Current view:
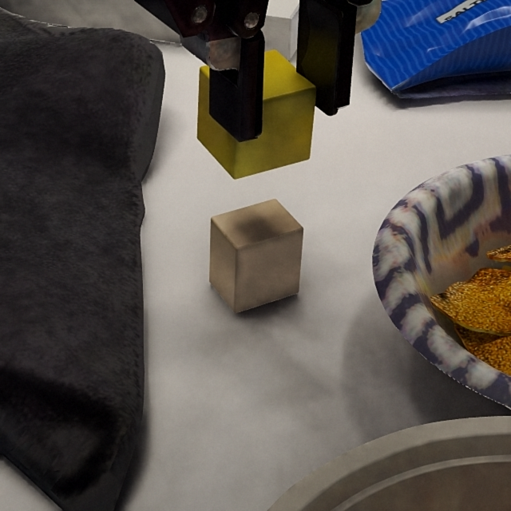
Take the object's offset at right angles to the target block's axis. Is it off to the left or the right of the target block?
left

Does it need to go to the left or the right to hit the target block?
right

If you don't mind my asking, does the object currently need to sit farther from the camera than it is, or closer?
closer

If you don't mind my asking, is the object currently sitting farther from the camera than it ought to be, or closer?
farther
